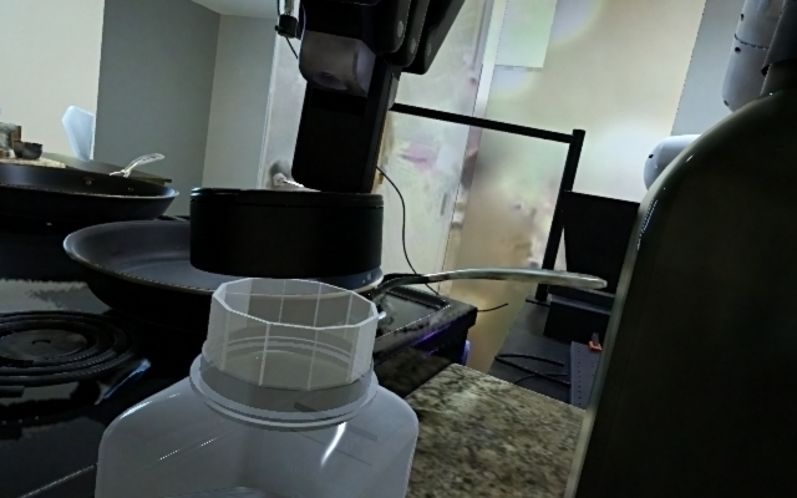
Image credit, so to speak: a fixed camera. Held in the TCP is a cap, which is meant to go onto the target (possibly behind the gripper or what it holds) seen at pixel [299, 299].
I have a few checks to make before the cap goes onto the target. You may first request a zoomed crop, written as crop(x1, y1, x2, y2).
crop(90, 50, 490, 450)
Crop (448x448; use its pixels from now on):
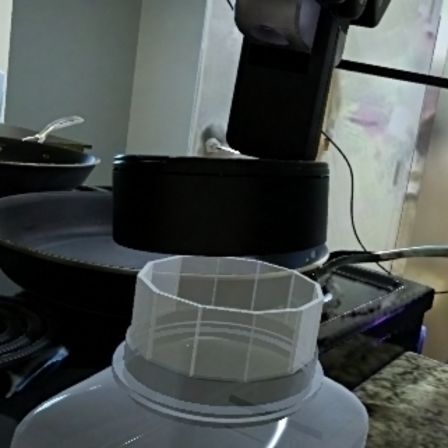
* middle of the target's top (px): (234, 280)
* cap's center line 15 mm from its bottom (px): (225, 183)
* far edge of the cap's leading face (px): (228, 225)
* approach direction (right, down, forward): [-0.17, 0.97, 0.16]
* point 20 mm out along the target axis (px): (245, 207)
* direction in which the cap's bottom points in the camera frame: [-0.04, 0.99, 0.12]
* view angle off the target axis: 73°
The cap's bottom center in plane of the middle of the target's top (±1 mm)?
no
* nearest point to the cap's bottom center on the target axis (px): (240, 243)
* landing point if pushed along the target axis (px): (218, 275)
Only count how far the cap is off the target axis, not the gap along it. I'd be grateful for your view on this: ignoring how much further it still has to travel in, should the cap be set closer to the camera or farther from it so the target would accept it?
closer
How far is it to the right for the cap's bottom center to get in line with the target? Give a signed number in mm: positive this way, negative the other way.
4
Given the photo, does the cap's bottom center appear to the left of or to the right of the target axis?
left
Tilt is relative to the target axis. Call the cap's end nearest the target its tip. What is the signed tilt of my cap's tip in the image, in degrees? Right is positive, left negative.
7°
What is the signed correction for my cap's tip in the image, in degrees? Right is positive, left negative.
-7°
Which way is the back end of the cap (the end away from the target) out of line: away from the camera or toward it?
Away from the camera
